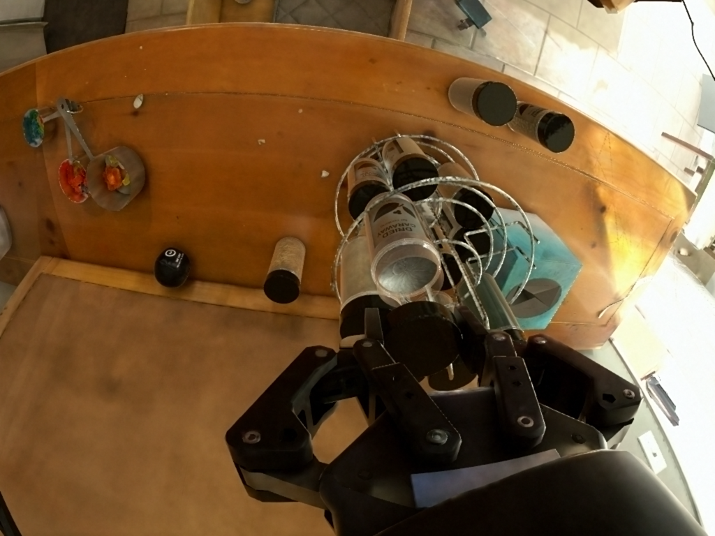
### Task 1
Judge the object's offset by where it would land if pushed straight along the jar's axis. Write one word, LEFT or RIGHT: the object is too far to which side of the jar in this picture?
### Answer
LEFT
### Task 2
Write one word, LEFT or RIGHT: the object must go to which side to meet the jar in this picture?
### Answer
RIGHT
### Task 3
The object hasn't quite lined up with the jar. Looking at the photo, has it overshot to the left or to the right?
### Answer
It has overshot to the left.
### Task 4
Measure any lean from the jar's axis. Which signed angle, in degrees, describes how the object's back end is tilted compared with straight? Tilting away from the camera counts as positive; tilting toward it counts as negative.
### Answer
-8°
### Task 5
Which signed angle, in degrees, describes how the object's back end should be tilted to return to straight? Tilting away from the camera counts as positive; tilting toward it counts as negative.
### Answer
+8°
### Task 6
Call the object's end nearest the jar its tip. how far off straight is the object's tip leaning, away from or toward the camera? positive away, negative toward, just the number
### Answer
+8°
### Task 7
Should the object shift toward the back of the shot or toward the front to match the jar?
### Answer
Toward the front
